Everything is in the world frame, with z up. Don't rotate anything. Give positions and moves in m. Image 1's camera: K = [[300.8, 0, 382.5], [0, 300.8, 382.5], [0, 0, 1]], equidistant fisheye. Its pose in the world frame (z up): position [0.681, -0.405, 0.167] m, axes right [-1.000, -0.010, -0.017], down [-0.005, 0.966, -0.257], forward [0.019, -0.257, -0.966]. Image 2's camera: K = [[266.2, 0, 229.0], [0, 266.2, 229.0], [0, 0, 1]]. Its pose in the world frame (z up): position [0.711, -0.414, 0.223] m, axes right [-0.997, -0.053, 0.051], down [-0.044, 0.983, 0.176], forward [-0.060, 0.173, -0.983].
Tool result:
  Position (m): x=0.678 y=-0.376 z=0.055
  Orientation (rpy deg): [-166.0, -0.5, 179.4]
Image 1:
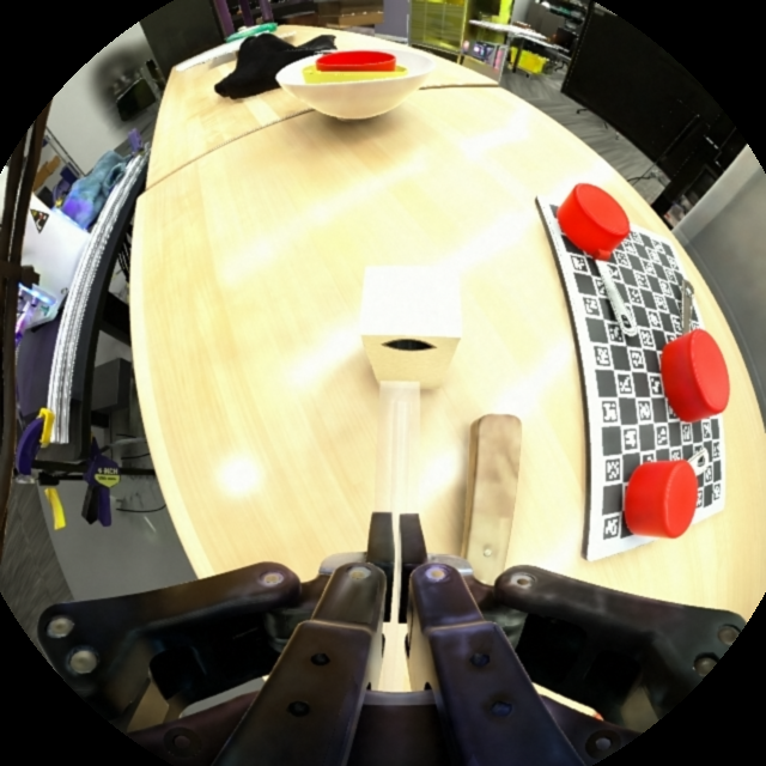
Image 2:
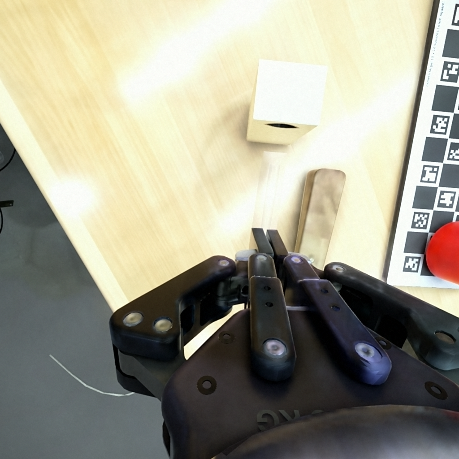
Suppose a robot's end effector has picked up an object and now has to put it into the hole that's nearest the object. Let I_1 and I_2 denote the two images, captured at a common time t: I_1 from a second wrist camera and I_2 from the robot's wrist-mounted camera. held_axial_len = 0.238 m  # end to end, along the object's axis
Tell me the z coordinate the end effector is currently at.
0.055 m
